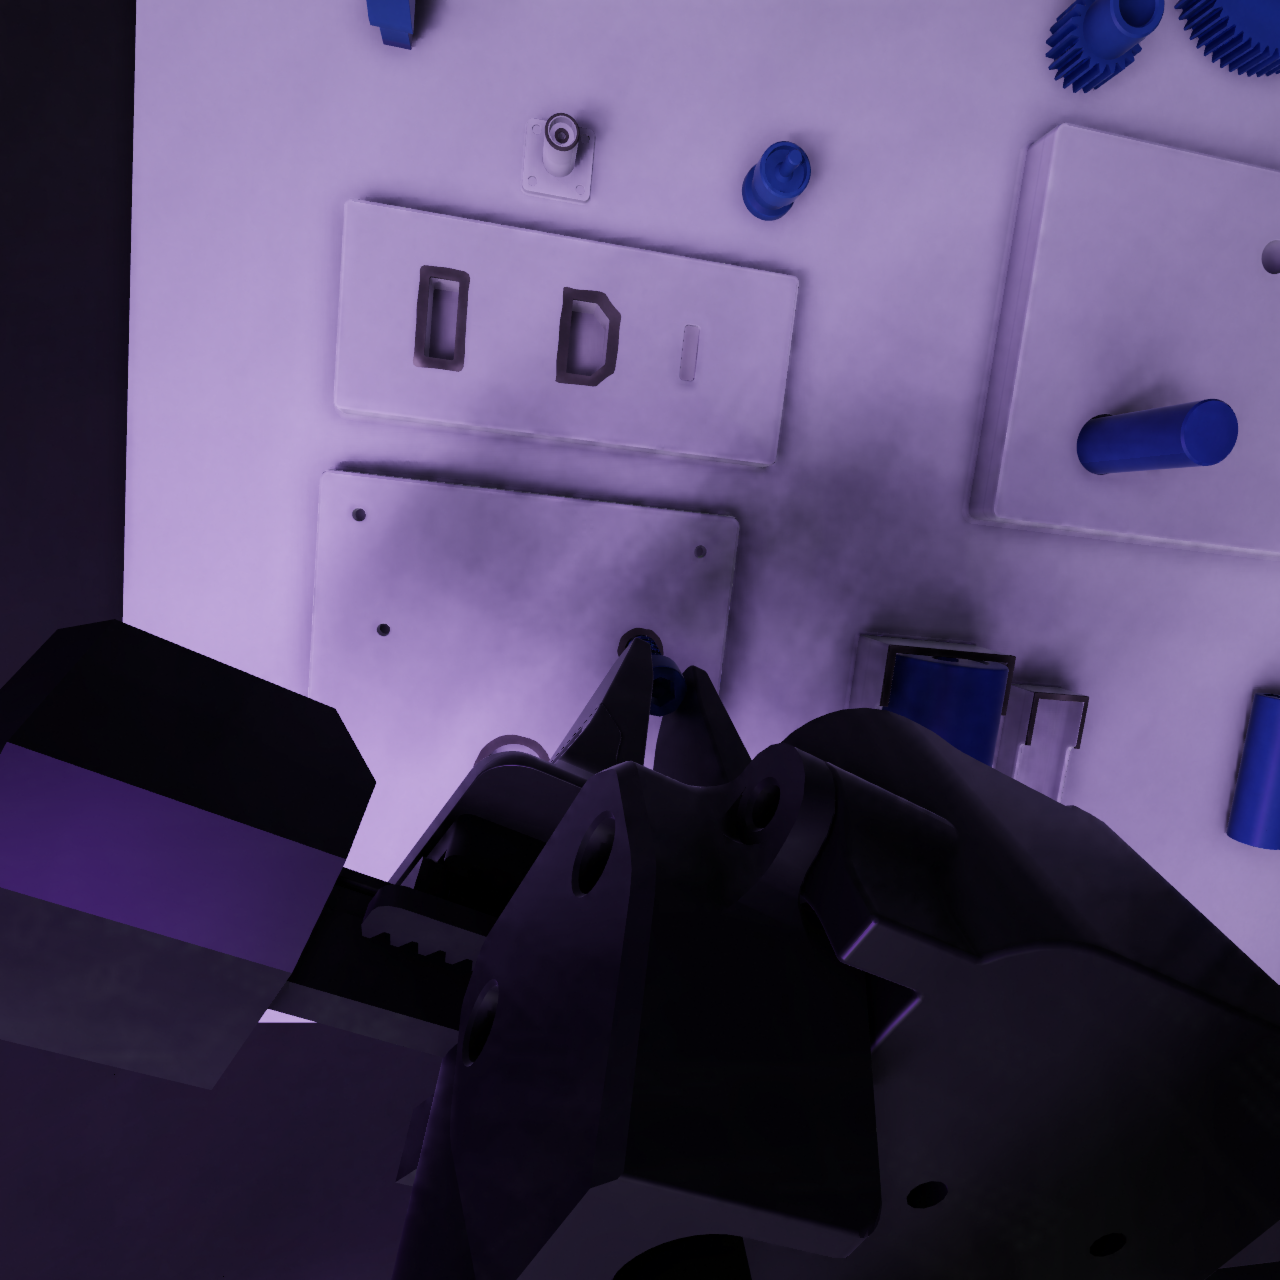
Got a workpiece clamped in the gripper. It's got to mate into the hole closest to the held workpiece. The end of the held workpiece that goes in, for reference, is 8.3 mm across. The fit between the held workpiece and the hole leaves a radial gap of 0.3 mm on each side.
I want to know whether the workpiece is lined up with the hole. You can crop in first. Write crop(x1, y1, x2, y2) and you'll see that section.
crop(580, 600, 690, 710)
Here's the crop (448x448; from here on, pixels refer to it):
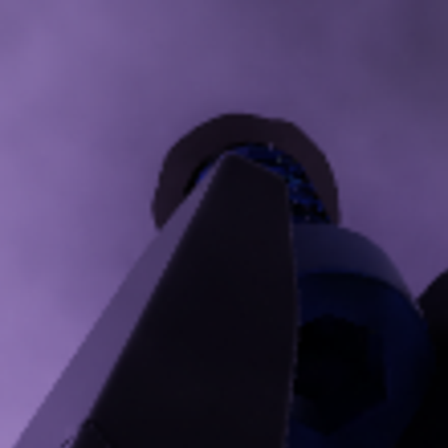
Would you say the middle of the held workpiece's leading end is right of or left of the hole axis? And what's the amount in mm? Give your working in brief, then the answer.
Leading end at (250, 201), hole at (246, 205)
Gap along the axis ≈ 10.0 mm
Pushed straight in, it lands at (226, 177)
Its miss has a component of 19.4 px left
Scale that way ≈ 14.5 px/mm
Offset = 19.4 / 14.5 = 1.3 mm
Answer: Left, 1.3 mm
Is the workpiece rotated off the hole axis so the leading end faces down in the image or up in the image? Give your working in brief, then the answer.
Leading end at (250, 201)
20 mm back along its center line: (296, 315)
If it were straight, that would be at (304, 255)
The difference has a component of 60.8 px down in the image
At about 16.67 px/mm, that's 60.8 / 16.67 = 3.6 mm
Its tail end leans asin(3.6 / 20) = 10° that way, so its leading end points up in the image
Answer: Up
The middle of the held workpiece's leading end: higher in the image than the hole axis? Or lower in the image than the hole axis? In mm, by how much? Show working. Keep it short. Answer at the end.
Leading end at (250, 201), hole at (246, 205)
Gap along the axis ≈ 10.0 mm
Pushed straight in, it lands at (226, 177)
Its miss has a component of 28.7 px up in the image
Scale that way ≈ 14.49 px/mm
Offset = 28.7 / 14.49 = 2.0 mm
Answer: Higher, 2.0 mm
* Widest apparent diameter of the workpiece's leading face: 126 px
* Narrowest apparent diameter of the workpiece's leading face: 116 px
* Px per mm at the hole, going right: 14.5
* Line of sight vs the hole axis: 13°
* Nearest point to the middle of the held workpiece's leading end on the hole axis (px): (270, 230)
